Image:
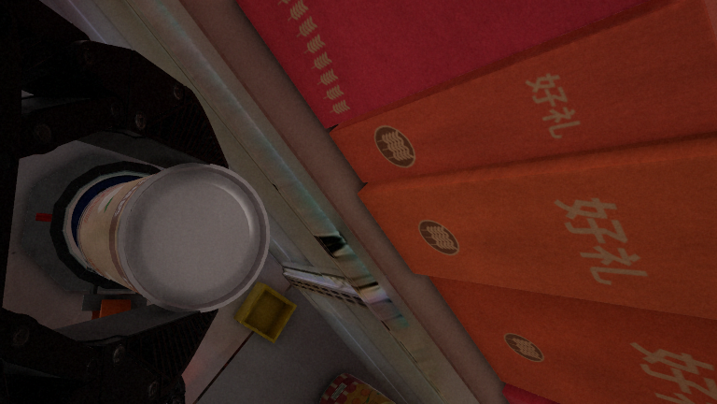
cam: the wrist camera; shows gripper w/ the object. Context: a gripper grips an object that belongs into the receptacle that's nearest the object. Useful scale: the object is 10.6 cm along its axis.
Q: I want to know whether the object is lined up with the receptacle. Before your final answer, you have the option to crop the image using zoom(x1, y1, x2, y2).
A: zoom(0, 80, 280, 360)
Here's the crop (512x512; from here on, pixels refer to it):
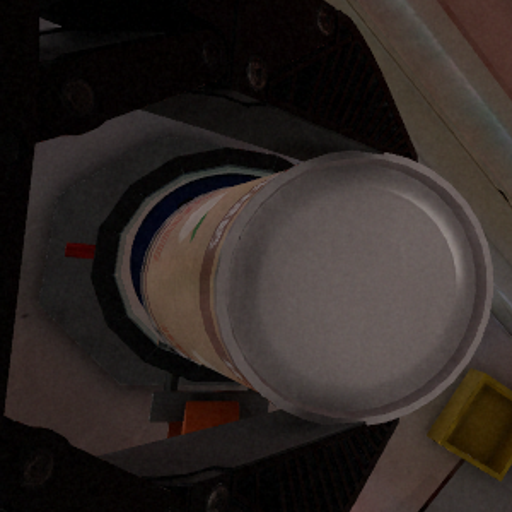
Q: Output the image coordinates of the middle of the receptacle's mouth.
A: (236, 264)
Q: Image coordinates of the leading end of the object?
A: (251, 278)
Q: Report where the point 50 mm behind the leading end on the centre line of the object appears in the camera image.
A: (296, 281)
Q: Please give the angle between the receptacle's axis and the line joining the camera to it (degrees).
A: 4°
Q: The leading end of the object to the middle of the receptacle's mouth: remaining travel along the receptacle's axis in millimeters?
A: Can't tell exactly when looking along the axis: roughly 0 to 16 mm. A side view would help.
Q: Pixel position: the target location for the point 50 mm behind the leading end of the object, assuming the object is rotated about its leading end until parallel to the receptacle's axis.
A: (269, 281)
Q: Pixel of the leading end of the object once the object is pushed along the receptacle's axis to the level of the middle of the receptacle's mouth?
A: (249, 277)
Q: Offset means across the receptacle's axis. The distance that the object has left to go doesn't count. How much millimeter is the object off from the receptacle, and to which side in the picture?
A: 4 mm to the right
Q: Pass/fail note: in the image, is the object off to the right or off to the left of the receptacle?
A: Off to the right
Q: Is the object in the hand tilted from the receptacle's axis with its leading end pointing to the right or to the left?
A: left
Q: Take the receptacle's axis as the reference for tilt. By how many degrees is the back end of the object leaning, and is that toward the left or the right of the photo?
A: 8°, toward the right.
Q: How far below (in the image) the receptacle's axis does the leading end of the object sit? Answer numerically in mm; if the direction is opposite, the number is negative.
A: 4
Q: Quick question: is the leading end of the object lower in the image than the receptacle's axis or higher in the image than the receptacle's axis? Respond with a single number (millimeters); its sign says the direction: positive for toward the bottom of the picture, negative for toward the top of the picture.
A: 4
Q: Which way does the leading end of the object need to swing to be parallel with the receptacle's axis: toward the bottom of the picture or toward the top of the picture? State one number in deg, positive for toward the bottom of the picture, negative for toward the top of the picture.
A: 0
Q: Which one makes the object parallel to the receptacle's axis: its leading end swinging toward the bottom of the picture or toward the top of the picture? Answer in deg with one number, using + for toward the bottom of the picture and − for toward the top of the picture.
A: 0
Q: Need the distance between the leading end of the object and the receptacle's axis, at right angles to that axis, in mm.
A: 6 mm
